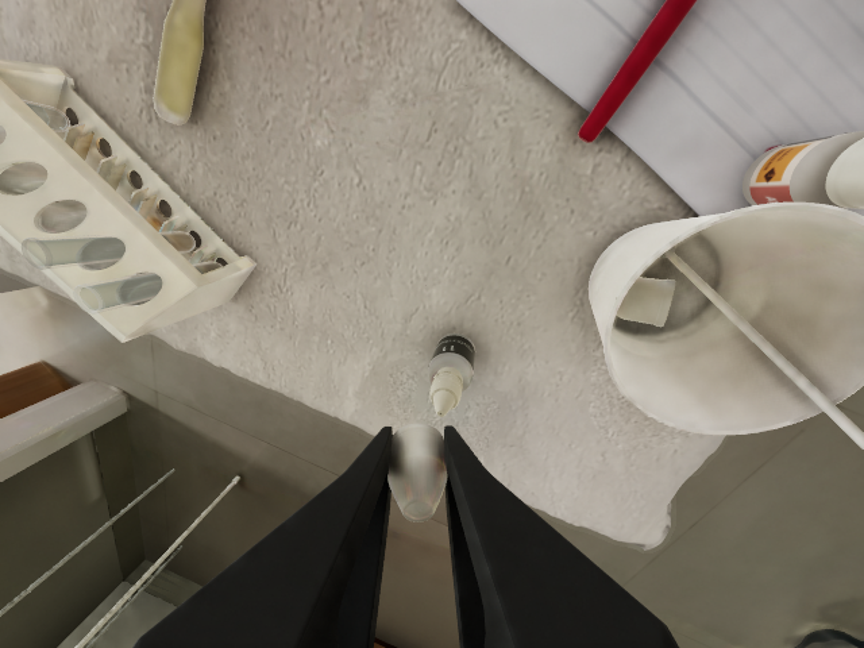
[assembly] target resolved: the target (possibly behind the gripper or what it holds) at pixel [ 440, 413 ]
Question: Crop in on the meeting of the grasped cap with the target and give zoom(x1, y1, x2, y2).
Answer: zoom(320, 380, 470, 530)
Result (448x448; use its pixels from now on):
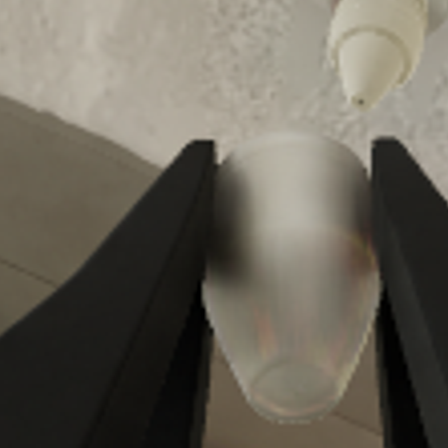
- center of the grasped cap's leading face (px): (290,194)
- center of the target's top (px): (360,102)
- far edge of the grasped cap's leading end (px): (273,255)
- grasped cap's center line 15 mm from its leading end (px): (293,298)
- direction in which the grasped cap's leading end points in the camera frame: [-0.06, -0.37, 0.93]
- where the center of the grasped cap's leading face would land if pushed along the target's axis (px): (319,110)
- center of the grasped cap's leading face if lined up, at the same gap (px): (336,186)
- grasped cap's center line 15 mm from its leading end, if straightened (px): (254,297)

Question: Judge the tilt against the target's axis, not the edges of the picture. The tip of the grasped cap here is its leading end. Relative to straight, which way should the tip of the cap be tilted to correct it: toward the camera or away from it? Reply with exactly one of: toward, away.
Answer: toward

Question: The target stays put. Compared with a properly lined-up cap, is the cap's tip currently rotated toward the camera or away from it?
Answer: The tip is rotated 5° away from the camera.

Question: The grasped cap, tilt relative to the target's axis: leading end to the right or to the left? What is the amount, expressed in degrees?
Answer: 15° left

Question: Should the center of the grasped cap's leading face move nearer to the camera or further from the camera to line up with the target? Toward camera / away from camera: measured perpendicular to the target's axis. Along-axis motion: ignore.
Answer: nearer
